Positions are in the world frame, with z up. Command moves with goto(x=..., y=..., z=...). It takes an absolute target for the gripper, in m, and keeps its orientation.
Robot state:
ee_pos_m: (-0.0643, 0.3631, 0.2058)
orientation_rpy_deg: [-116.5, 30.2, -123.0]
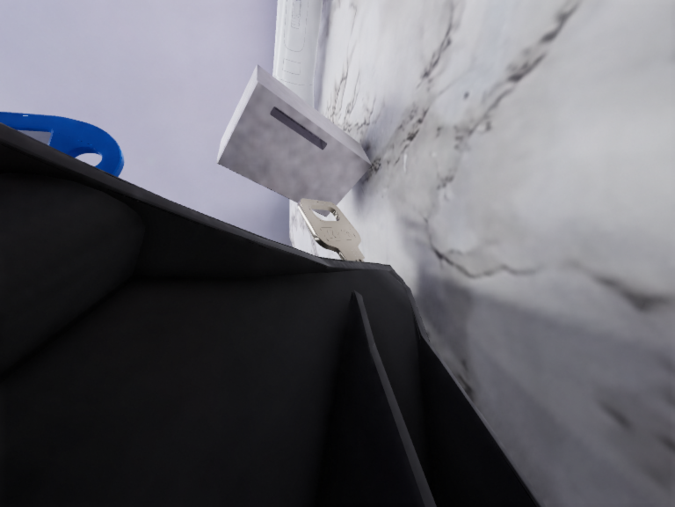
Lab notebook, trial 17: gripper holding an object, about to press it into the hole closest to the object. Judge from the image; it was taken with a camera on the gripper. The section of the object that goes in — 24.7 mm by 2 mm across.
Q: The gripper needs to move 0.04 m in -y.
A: goto(x=-0.0643, y=0.3231, z=0.2058)
